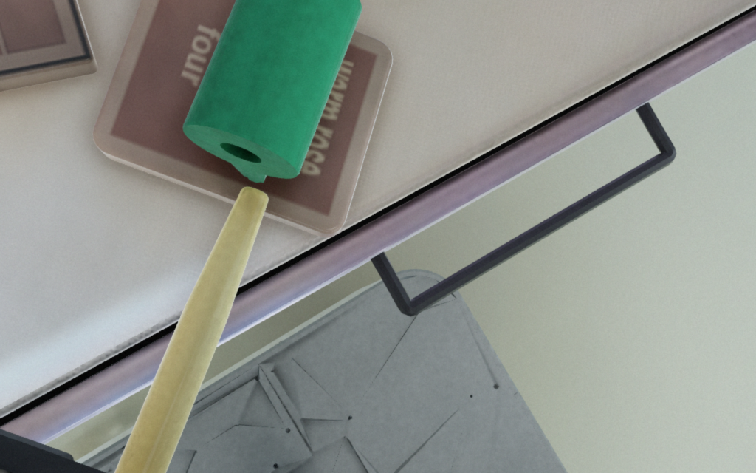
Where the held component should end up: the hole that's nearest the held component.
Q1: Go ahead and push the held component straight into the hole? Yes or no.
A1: No. Shift the held component 6.8 mm to the left and 8.1 mm toward the viewer. Then guide it straight in.
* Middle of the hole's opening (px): (240, 153)
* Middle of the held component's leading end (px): (256, 190)
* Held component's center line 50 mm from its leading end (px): (179, 387)
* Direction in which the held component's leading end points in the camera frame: [0.33, -0.92, 0.19]
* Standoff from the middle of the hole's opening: 5.3 mm
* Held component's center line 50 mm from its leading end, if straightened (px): (179, 387)
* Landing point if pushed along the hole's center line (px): (264, 170)
